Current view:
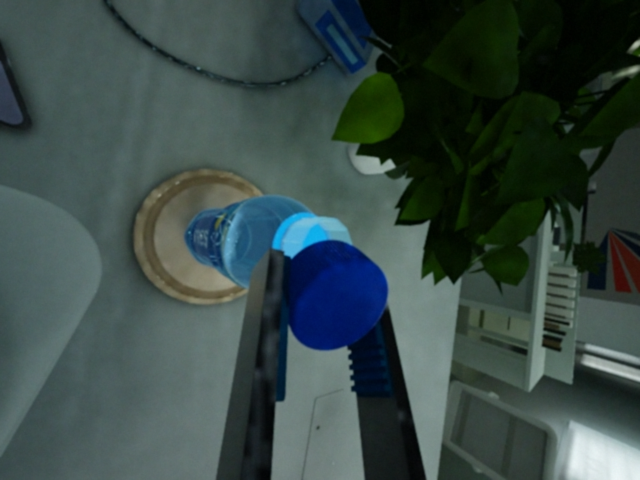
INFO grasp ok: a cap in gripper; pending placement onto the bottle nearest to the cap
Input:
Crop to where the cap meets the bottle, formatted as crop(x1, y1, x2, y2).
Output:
crop(170, 210, 380, 420)
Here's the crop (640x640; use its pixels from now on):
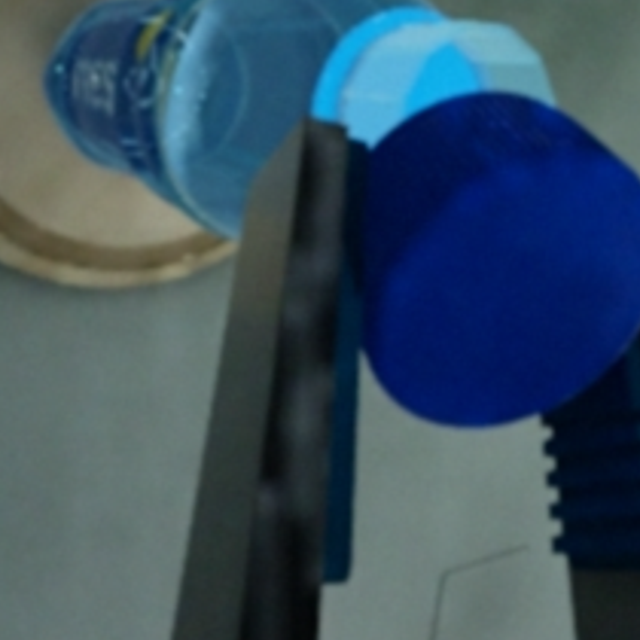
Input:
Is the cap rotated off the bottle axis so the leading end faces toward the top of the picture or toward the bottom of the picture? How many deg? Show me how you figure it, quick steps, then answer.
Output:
Leading end at (467, 216)
20 mm back along its center line: (530, 303)
If it were straight, that would be at (571, 246)
The difference has a component of 63.3 px toward the bottom of the picture
At about 8.3 px/mm, that's 63.3 / 8.3 = 7.6 mm
Its tail end leans asin(7.6 / 20) = 22° that way, so its leading end points toward the top of the picture
Answer: Up, 22 degrees
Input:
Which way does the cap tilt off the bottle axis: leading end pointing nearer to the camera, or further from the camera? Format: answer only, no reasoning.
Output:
Further
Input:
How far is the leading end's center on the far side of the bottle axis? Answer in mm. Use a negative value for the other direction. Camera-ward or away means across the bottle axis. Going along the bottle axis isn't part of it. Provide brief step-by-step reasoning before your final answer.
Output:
Leading end at (467, 216), bottle at (481, 128)
Gap along the axis ≈ 9.8 mm
Pushed straight on, it lands at (427, 204)
Its miss has a component of 37.9 px nearer to the camera
Scale that way ≈ 4.74 px/mm
Offset = 37.9 / 4.74 = 8.0 mm
Answer: -8.0
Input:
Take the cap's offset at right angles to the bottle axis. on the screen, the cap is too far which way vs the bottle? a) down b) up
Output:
a
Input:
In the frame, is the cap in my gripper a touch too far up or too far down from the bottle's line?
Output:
down
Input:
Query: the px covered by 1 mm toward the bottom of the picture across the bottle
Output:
6.0
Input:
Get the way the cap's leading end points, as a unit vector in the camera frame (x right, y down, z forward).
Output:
[-0.37, -0.37, 0.85]
